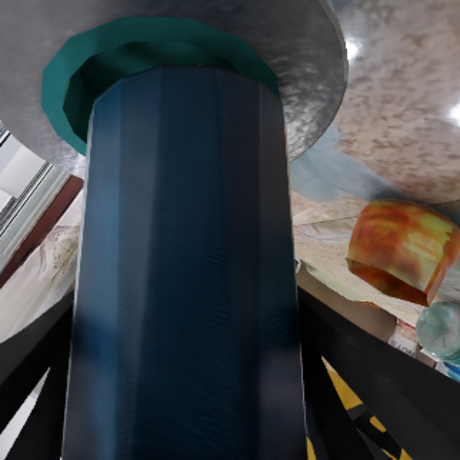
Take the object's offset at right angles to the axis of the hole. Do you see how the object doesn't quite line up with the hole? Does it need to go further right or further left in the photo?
It needs to go further left.
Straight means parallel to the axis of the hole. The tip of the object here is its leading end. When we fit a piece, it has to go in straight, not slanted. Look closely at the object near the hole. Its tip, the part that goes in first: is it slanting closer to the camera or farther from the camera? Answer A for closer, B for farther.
A
